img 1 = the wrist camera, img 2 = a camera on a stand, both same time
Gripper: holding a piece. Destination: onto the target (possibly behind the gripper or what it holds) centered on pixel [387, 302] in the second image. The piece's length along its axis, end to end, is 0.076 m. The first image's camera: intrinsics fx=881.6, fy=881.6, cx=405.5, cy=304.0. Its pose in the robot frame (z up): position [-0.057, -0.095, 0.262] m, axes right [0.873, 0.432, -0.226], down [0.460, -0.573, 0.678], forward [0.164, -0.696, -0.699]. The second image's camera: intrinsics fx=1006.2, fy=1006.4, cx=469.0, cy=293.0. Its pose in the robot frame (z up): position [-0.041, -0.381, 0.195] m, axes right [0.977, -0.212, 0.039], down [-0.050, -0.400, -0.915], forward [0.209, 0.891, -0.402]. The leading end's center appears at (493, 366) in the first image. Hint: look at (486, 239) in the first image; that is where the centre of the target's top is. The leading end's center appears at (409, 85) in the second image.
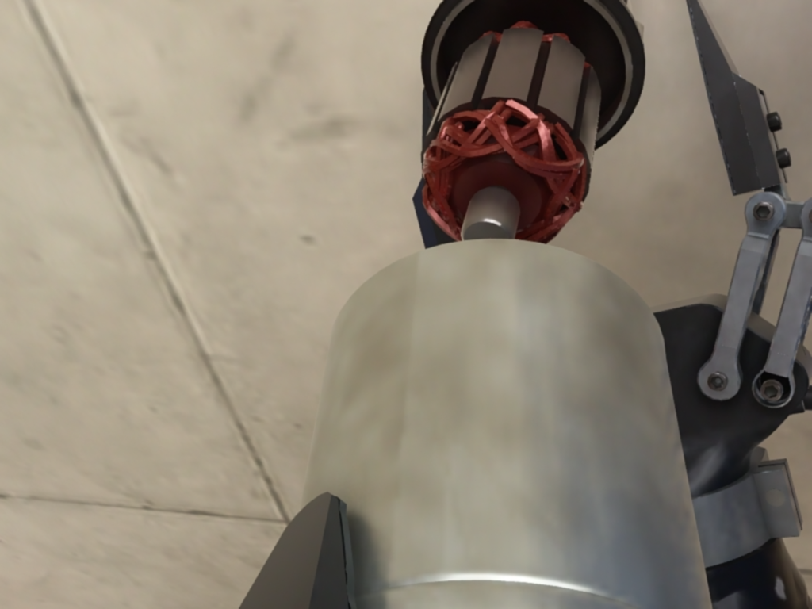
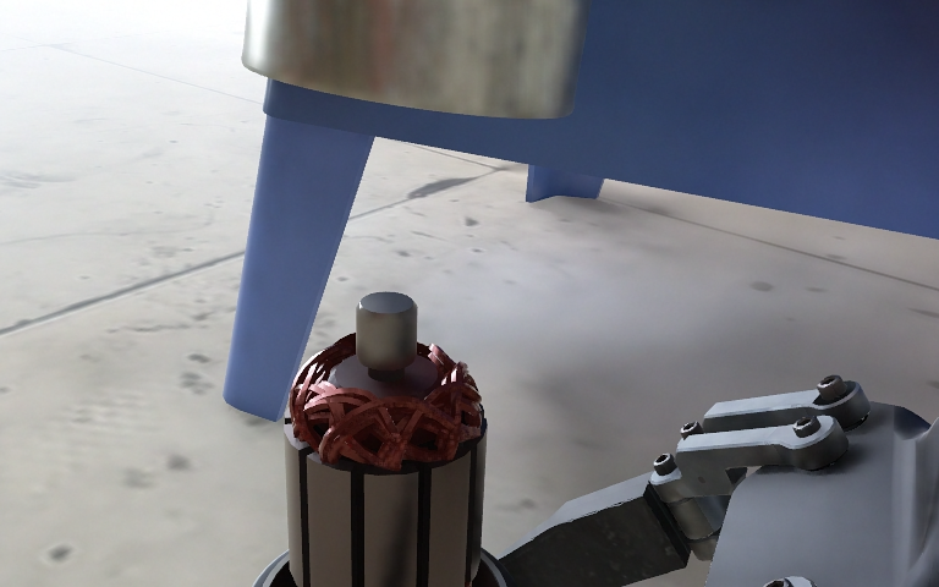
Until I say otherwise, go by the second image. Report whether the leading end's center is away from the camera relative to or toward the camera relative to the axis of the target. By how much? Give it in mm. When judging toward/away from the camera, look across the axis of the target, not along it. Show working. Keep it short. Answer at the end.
The second image: leading end at (409, 85), target at (387, 302)
The first image: leading end at (493, 366), target at (486, 239)
Let g be the gap along the axis, d the offset away from the second image's camera, and s the offset to the right in the second image
s ≈ 3.7 mm
In the second image it looks 38.8 mm out along the axis: 0.91 g + 0.41 d = 38.8
In the first image it looks 21.5 mm out along the axis: 0.64 g - 0.68 d + 0.35 s = 21.5
Solving: g = 39.3 mm, d = 7.3 mm
Answer: away, 7.3 mm

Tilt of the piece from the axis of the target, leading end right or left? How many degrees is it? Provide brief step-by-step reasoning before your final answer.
Leading end at (409, 85)
10 mm back along its center line: (417, 28)
If it were straight, that would be at (410, 28)
The difference has a component of 6.8 px right
At about 5.72 px/mm, that's 6.8 / 5.72 = 1.2 mm
Its rear end leans asin(1.2 / 10) = 7° that way, so its leading end points left
Answer: left, 7 degrees

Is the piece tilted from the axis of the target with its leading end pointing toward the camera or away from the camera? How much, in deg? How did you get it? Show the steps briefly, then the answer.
If it were straight, the piece would be seen about 78° from end-on
It's seen about 84° from end-on
Its rear end leans 84 - 78 = 6° away from the camera, so its leading end points toward the camera
Answer: toward, 6 degrees

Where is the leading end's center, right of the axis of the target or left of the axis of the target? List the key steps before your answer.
Leading end at (409, 85), target at (387, 302)
Gap along the axis ≈ 39.2 mm
Pushed straight on, it lands at (406, 286)
Its miss has a component of 19.5 px right
Scale that way ≈ 5.25 px/mm
Offset = 19.5 / 5.25 = 3.7 mm
Answer: right
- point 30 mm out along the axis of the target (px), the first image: (461, 339)
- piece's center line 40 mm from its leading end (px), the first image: (492, 569)
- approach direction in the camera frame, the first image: [0.23, -0.68, 0.70]
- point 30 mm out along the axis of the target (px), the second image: (388, 146)
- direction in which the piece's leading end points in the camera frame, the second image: [-0.15, 0.94, 0.30]
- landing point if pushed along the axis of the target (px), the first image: (522, 230)

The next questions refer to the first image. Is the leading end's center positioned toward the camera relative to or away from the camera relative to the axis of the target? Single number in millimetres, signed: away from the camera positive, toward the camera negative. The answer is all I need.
-4.7

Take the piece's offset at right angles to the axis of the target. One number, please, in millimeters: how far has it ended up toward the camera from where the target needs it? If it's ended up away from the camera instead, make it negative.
+4.7 mm
